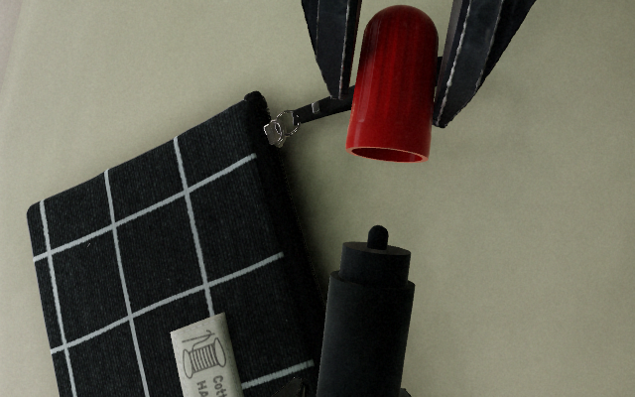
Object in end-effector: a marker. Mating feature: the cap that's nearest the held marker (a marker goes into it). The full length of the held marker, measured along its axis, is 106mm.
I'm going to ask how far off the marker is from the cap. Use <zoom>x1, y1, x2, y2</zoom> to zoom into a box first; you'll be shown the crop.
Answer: <zoom>200, 7, 590, 397</zoom>
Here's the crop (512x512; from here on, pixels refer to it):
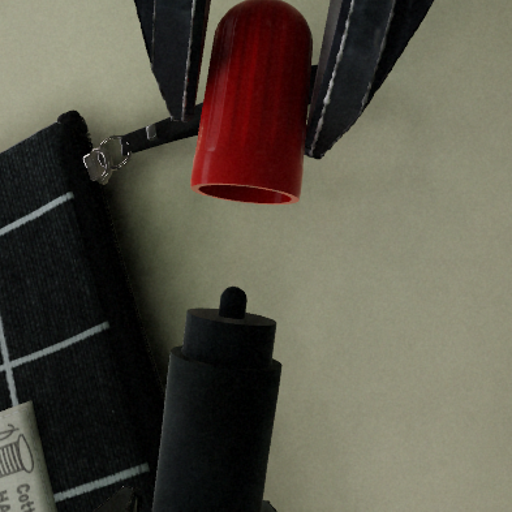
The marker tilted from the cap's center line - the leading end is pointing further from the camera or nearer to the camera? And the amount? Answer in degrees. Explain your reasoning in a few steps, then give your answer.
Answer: If it were straight, the marker would be seen about 87° from end-on
It's seen about 97° from end-on
Its rear end leans 97 - 87 = 10° further from the camera, so its leading end points nearer to the camera
So: 10° nearer
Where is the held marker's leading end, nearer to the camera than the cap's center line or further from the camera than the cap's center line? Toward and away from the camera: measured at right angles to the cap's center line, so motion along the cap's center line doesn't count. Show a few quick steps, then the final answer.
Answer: Leading end at [235, 286], cap at [244, 194]
Gap along the axis ≈ 16.9 mm
Pushed straight in, it lands at [247, 187]
Its miss has a component of 6.9 px nearer to the camera
Scale that way ≈ 0.96 px/mm
Offset = 6.9 / 0.96 = 7.2 mm
So: Nearer
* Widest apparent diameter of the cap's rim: 94 px
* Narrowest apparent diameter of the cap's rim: 15 px
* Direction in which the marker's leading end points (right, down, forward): [0.12, -0.99, -0.09]
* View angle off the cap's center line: 81°
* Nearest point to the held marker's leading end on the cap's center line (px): [233, 288]
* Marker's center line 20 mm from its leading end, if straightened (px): [220, 405]
